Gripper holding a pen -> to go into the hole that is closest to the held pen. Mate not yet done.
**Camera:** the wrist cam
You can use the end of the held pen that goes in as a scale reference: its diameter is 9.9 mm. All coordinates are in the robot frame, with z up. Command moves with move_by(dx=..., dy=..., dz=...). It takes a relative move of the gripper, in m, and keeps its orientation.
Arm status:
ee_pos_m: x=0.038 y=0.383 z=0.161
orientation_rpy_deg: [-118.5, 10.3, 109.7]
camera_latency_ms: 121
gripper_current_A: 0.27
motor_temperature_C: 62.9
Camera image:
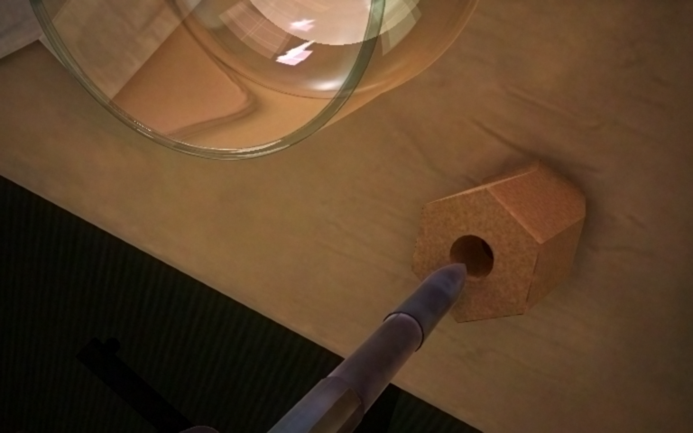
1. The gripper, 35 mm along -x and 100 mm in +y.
move_by(dx=-0.035, dy=0.100, dz=0.000)
